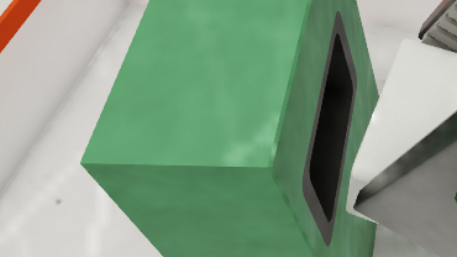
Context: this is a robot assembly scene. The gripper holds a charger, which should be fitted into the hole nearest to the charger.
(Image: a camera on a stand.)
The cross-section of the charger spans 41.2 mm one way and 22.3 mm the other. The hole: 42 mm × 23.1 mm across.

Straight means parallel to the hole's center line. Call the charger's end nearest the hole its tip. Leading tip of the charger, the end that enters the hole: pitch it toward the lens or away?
Away
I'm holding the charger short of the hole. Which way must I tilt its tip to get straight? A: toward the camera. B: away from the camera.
B
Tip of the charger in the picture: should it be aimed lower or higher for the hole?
lower
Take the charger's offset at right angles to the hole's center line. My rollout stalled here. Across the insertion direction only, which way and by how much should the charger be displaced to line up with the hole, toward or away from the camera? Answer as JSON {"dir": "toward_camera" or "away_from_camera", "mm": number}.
{"dir": "toward_camera", "mm": 5}
